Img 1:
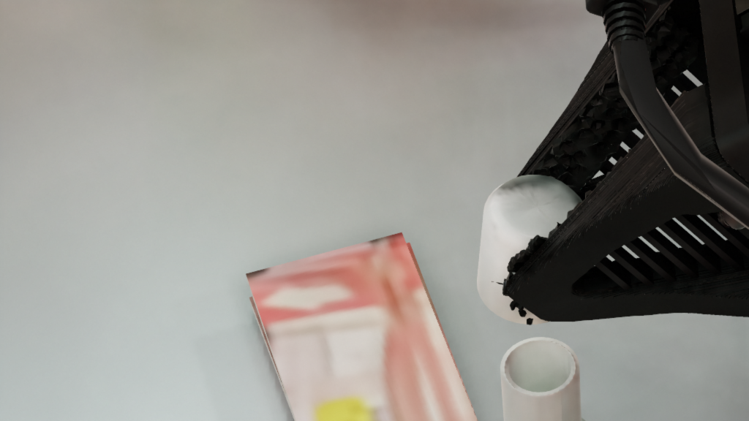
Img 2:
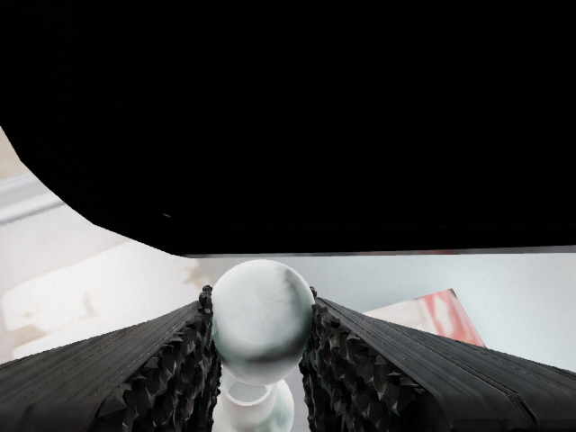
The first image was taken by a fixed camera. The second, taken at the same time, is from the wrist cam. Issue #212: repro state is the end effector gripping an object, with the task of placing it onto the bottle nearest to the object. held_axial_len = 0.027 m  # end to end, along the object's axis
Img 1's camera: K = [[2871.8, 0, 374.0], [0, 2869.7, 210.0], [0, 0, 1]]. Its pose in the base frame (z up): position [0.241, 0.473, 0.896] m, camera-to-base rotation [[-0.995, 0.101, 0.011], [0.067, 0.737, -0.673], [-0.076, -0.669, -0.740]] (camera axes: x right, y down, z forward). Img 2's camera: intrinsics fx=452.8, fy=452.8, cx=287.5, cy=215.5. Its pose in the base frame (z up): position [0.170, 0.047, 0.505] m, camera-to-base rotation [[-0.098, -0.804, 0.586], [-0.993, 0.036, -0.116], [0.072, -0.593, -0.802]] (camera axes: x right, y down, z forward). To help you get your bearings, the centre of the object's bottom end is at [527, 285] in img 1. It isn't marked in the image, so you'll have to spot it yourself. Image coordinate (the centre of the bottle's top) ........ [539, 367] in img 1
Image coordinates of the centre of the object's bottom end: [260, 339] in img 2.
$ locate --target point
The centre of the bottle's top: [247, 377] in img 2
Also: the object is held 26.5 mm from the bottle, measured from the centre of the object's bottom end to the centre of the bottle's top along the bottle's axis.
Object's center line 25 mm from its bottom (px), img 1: [535, 213]
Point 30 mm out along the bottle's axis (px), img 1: [535, 285]
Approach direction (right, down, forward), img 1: [0.08, 0.67, 0.74]
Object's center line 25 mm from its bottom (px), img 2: [261, 308]
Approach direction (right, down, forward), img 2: [-0.07, 0.59, 0.80]
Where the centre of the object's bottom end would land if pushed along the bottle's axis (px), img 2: [258, 371]
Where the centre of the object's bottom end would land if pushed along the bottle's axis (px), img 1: [531, 357]
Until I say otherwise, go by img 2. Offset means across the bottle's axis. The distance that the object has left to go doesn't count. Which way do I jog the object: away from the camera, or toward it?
toward
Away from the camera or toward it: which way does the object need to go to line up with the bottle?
toward
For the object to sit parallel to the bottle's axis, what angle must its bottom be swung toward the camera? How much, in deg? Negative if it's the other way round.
6
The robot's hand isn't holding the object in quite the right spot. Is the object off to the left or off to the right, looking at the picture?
It's off to the right.
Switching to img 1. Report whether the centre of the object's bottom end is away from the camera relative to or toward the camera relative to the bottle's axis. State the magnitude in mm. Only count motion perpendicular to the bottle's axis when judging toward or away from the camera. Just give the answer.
Away, 3 mm
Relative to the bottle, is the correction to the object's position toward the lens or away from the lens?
Toward the lens
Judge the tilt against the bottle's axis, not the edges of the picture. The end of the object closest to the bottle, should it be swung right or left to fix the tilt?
It should be swung right.
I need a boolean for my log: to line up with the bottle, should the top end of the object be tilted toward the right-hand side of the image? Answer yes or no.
no
